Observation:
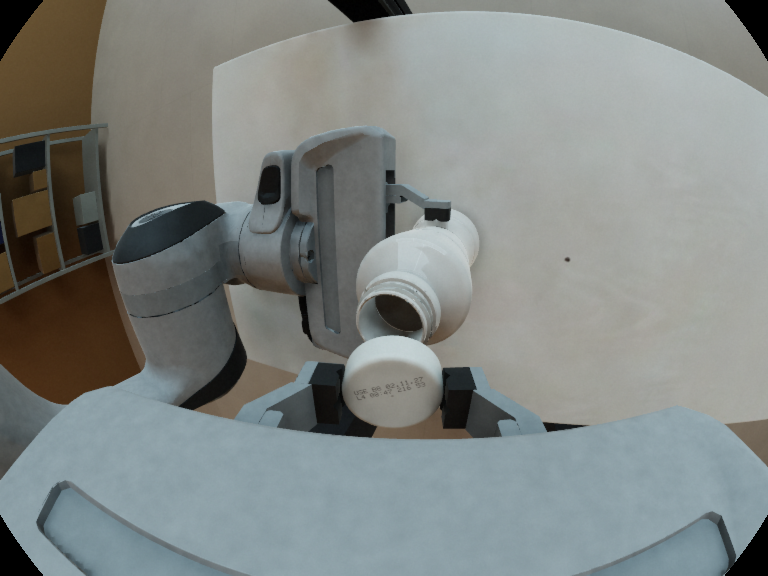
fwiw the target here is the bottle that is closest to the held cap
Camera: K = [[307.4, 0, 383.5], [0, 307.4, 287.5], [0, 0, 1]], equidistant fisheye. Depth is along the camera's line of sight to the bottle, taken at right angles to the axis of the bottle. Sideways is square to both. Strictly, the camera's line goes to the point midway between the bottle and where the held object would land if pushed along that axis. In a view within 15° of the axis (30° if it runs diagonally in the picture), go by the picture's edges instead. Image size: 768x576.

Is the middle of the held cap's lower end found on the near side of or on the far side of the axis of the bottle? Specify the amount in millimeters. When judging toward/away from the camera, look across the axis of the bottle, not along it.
6.5 mm to the far side
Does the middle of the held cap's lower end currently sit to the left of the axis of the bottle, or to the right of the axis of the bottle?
Right
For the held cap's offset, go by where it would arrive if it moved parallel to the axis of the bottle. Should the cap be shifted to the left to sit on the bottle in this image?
Yes
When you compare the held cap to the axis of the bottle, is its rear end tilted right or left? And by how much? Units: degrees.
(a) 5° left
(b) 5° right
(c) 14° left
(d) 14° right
d
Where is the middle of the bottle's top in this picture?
(389, 326)
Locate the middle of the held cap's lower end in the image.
(393, 375)
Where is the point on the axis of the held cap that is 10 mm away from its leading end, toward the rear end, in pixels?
(392, 392)
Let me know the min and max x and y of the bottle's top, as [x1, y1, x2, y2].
[355, 291, 426, 357]
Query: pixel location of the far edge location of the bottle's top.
(375, 352)
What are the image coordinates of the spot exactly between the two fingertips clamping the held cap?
(393, 378)
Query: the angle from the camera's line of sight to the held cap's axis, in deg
39
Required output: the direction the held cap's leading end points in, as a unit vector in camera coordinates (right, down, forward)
[0.06, -0.39, 0.92]
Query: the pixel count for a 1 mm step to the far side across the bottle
1.9
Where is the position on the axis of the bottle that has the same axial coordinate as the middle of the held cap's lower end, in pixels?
(373, 349)
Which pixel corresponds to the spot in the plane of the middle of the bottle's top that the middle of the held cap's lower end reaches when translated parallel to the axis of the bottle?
(406, 350)
